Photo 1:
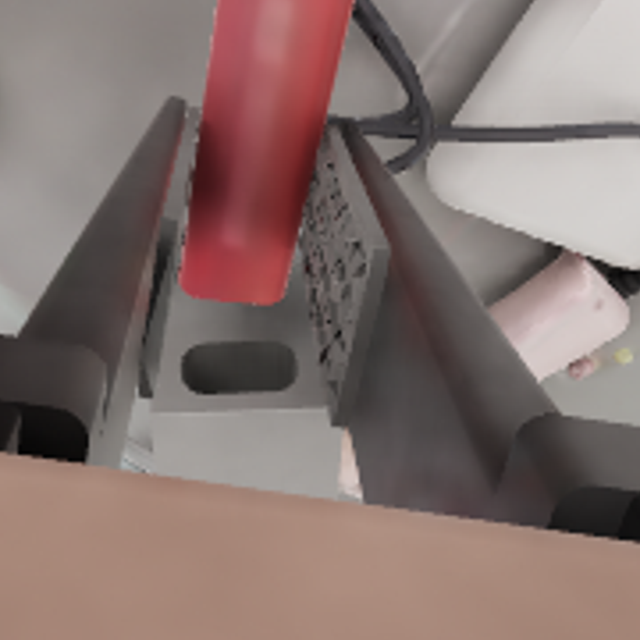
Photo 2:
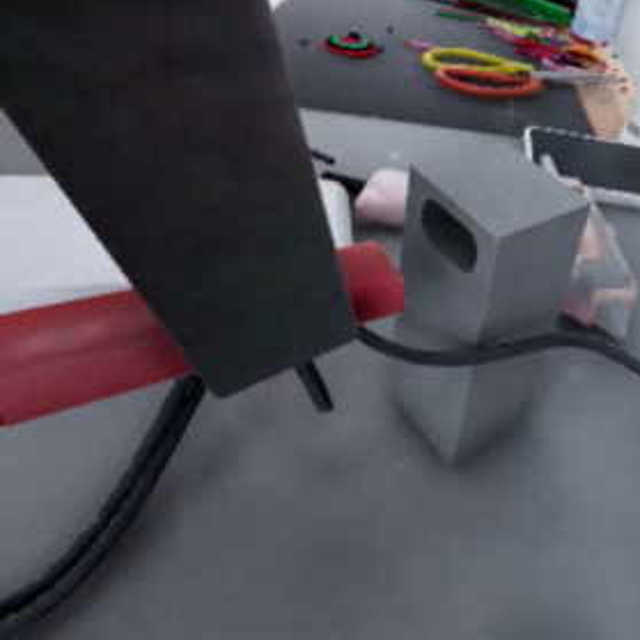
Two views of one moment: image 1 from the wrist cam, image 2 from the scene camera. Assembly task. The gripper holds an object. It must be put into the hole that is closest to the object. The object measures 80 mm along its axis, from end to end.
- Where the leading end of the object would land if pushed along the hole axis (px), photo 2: [447, 253]
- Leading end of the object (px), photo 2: [389, 275]
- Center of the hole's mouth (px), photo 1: [239, 366]
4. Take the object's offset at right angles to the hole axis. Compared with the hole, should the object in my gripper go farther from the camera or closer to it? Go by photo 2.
It should go closer to the camera.
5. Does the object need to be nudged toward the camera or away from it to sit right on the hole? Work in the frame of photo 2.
Toward it
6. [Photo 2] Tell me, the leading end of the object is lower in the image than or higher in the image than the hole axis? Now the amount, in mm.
Lower, 4 mm
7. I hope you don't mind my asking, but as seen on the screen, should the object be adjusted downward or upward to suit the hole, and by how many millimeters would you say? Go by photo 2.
Upward, 4 mm
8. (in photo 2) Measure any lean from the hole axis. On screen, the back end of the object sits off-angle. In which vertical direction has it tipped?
Up
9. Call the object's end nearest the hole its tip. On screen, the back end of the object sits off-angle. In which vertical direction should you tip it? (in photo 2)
Down
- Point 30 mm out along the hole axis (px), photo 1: [236, 251]
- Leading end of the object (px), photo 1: [231, 286]
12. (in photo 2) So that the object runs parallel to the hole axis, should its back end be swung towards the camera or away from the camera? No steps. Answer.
Towards
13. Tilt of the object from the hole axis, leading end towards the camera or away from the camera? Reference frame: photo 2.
Towards
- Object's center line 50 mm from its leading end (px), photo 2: [121, 340]
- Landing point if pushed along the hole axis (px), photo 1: [233, 346]
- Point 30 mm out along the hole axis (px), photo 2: [334, 274]
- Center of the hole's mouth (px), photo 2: [448, 235]
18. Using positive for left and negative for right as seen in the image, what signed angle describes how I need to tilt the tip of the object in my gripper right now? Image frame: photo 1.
-9°
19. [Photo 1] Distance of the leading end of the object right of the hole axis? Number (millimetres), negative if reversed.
-1
